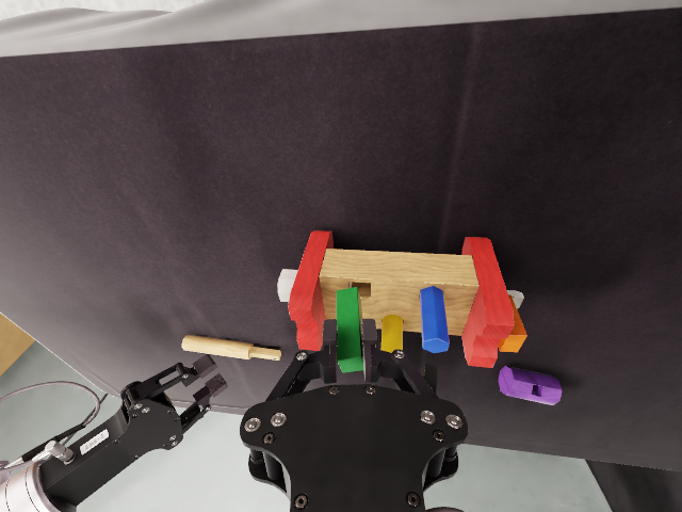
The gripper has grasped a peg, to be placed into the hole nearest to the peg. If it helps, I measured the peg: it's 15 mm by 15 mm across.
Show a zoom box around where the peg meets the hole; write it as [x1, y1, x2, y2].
[290, 240, 400, 350]
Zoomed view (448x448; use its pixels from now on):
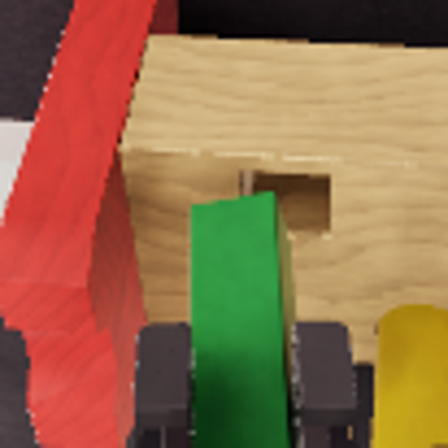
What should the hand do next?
Tilt the peg's back end 8.9 deg left, pivoting on its leading end. Roll it 9.8 deg clockwise, as seen from its back end. Move the peg 7 mm right and 1 mm away from the camera. Then slide it straight in.
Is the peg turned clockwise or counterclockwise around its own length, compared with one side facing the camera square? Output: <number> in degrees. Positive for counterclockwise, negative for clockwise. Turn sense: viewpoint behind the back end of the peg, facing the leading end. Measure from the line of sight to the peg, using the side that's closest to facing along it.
10.8
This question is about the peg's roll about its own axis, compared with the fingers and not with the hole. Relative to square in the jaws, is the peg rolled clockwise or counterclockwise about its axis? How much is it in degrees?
Counterclockwise, 12.7 deg
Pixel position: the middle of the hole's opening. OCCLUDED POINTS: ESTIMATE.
[286, 204]
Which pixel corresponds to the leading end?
[240, 222]
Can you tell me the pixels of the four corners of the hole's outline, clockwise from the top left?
[240, 171], [330, 177], [330, 235], [244, 229]
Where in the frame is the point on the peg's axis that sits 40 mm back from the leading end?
[249, 426]
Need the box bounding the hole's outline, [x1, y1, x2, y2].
[240, 171, 330, 235]
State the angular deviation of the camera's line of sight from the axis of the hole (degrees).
48.9 deg
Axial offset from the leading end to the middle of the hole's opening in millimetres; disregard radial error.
6 mm
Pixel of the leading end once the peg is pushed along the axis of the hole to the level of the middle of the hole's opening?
[245, 194]
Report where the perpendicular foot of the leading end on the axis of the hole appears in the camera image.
[282, 232]
